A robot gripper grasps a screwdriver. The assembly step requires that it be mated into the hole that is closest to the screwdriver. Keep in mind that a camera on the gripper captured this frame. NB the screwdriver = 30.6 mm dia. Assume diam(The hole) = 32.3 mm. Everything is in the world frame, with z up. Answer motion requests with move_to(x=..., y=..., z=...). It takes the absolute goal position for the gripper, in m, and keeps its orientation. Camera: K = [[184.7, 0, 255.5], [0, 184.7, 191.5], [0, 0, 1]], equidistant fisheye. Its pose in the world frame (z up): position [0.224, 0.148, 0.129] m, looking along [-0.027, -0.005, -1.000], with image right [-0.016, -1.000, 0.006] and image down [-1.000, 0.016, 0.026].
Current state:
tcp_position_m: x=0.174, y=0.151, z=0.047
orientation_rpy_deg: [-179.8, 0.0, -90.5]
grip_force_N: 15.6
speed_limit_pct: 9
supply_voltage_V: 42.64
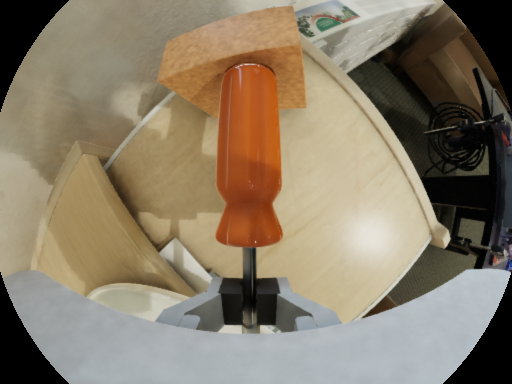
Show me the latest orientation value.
[-179.8, 0.0, -90.5]
